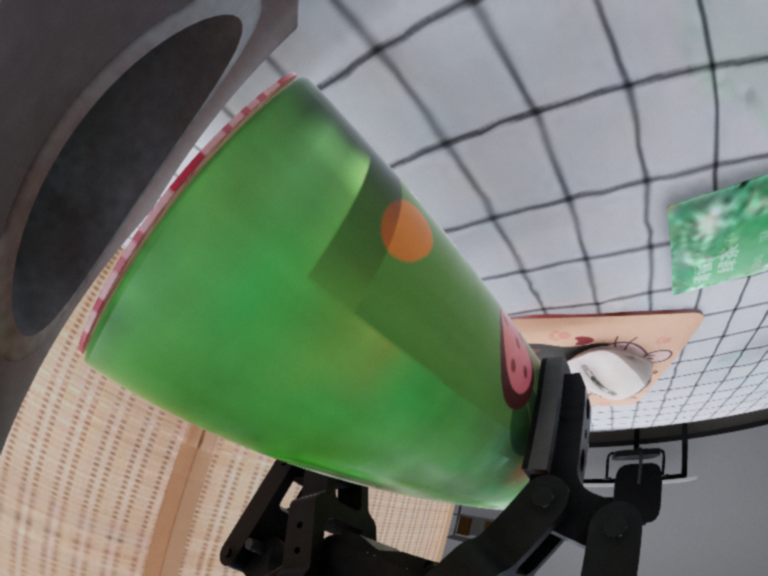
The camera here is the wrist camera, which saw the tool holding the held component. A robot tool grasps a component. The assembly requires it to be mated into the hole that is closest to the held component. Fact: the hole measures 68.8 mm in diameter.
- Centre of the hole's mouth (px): (125, 173)
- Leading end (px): (174, 203)
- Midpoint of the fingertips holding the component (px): (462, 378)
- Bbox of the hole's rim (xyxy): [13, 15, 242, 335]
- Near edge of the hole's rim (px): (70, 133)
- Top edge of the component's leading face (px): (283, 86)
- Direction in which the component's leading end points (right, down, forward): [-0.62, -0.56, -0.55]
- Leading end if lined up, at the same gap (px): (171, 207)
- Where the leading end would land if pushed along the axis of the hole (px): (129, 170)
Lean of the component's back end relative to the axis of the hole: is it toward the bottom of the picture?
Yes
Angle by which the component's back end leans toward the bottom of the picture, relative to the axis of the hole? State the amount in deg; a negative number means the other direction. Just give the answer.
4
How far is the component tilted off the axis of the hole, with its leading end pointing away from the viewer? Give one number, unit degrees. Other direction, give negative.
0
